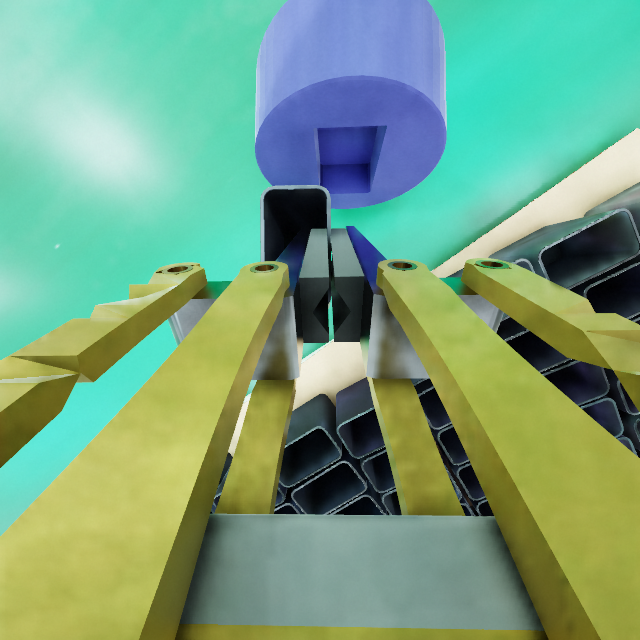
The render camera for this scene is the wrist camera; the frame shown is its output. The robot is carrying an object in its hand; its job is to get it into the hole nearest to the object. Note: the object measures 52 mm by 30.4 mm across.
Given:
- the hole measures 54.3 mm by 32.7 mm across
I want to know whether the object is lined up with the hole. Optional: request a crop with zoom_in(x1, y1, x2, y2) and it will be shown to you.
zoom_in(130, 0, 490, 360)
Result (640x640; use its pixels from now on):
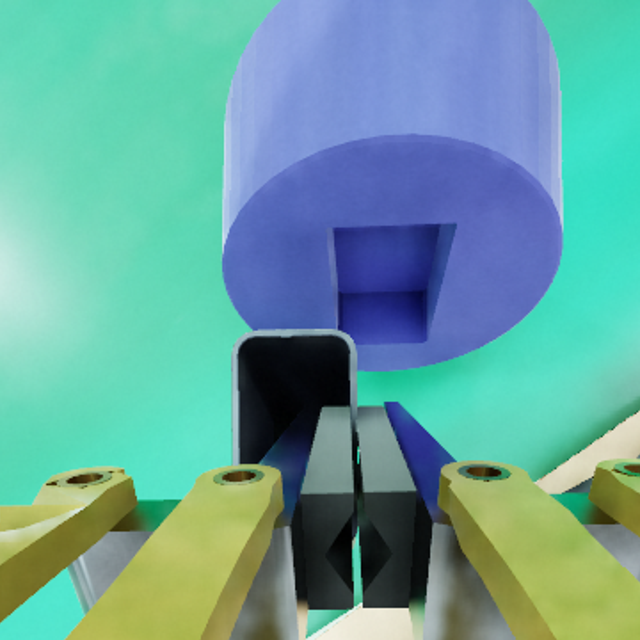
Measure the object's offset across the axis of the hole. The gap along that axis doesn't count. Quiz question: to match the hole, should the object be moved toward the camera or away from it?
Away from it
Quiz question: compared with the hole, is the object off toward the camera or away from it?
Toward it
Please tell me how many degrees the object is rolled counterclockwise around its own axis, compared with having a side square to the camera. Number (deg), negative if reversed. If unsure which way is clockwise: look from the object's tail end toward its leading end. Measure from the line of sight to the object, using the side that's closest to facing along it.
+5
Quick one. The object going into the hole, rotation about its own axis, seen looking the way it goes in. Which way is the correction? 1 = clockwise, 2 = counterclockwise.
2
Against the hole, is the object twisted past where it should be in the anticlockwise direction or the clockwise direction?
clockwise
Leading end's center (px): x=304, y=376
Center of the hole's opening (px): x=385, y=296
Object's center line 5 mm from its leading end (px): x=304, y=393
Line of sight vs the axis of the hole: 56 deg
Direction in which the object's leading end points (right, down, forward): [-0.01, -1.00, 0.02]
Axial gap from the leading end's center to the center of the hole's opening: 2.71 cm
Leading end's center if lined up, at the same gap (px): x=385, y=382
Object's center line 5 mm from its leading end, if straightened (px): x=303, y=392
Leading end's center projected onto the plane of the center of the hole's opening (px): x=305, y=288
